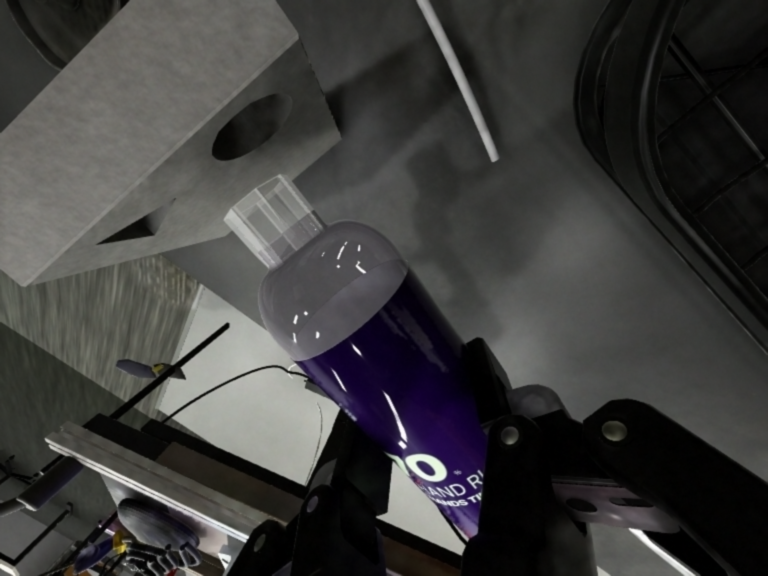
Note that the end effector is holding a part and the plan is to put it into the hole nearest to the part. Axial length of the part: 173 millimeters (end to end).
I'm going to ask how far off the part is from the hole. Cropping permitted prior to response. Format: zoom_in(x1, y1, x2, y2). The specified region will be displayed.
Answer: zoom_in(10, 0, 440, 430)
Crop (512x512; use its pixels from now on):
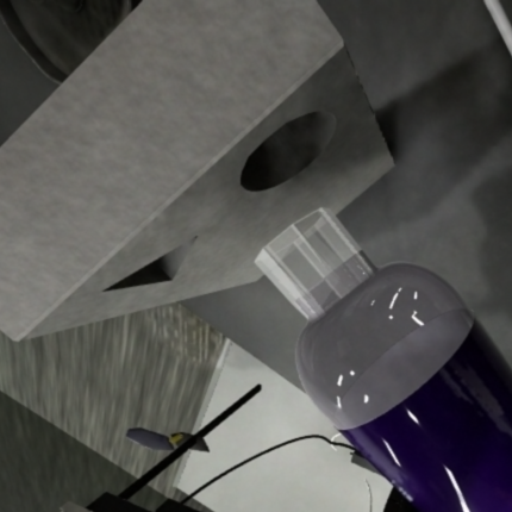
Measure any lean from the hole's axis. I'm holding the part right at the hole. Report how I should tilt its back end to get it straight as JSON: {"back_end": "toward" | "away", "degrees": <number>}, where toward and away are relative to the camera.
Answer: {"back_end": "toward", "degrees": 3}
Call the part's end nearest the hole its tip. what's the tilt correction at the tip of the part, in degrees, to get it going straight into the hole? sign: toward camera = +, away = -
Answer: -3°
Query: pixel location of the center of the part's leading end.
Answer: (293, 234)
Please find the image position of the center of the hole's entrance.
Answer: (290, 154)
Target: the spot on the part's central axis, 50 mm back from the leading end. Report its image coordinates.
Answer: (420, 385)
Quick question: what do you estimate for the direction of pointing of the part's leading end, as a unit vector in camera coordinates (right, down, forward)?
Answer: [-0.58, -0.75, -0.30]
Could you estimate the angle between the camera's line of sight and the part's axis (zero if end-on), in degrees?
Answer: 81 deg
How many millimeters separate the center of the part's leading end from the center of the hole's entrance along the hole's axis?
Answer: 13 mm
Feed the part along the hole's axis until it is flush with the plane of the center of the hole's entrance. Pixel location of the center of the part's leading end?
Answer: (251, 185)
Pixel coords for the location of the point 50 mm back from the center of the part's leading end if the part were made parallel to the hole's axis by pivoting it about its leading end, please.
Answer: (422, 387)
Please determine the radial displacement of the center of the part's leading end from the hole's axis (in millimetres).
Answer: 11 mm
